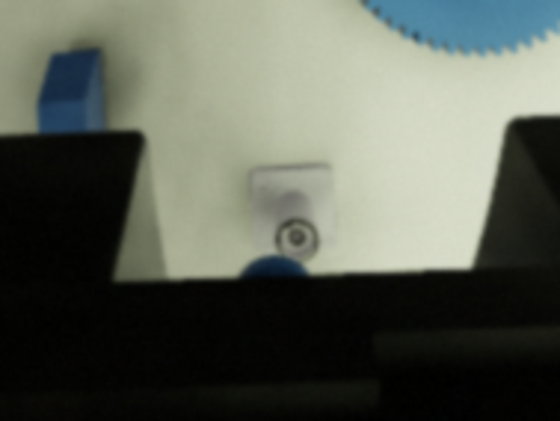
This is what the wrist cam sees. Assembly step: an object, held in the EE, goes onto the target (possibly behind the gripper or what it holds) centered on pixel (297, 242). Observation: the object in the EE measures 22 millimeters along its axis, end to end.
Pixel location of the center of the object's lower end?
(274, 293)
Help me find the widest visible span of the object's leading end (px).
83
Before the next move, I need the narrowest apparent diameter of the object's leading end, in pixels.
80
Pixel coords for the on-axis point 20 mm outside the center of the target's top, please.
(303, 294)
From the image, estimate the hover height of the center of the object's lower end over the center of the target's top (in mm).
14.4
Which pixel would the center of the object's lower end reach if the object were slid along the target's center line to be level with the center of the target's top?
(273, 256)
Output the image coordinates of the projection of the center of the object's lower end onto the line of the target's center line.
(301, 277)
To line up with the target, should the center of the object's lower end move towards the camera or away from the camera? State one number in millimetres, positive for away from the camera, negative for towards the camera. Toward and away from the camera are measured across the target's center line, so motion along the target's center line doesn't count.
-2.4
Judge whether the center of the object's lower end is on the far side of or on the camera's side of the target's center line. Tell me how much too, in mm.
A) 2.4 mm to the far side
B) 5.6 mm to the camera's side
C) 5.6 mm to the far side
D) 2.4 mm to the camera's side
A
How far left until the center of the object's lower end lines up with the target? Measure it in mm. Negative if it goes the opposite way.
-4.9
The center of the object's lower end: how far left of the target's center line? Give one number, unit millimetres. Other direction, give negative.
4.9
